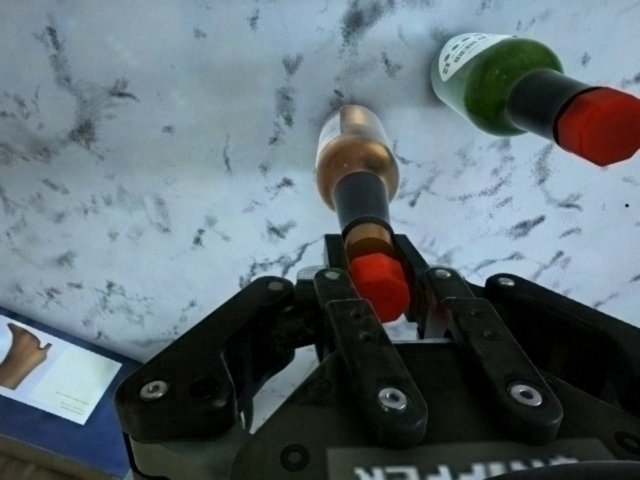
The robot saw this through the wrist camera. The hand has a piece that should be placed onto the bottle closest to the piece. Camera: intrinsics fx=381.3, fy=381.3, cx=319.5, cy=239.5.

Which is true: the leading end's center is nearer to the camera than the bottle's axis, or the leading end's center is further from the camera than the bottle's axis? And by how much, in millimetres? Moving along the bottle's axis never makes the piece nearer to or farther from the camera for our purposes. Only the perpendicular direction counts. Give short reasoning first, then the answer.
Leading end at (372, 278), bottle at (370, 258)
Gap along the axis ≈ 10.9 mm
Pushed straight on, it lands at (370, 262)
Its miss has a component of 4.6 px further from the camera
Scale that way ≈ 2.01 px/mm
Offset = 4.6 / 2.01 = 2.3 mm
Final answer: 2.3 mm further
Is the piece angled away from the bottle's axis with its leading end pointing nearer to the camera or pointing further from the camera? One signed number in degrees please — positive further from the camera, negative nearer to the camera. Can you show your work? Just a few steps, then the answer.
If it were straight, the piece would be seen about 36° from end-on
It's seen about 40° from end-on
Its tail end leans 40 - 36 = 4° further from the camera, so its leading end points nearer to the camera
Final answer: -4
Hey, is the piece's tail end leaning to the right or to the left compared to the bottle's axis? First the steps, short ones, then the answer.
Leading end at (372, 278)
10 mm back along its center line: (377, 295)
If it were straight, that would be at (374, 294)
The difference has a component of 2.6 px to the right
At about 2.72 px/mm, that's 2.6 / 2.72 = 1.0 mm
Its tail end leans asin(1.0 / 10) = 6° that way, so its leading end points to the left
Final answer: Right
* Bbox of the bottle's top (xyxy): [346, 237, 395, 277]
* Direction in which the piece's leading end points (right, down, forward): [-0.07, -0.54, 0.84]
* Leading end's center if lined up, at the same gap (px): (372, 273)
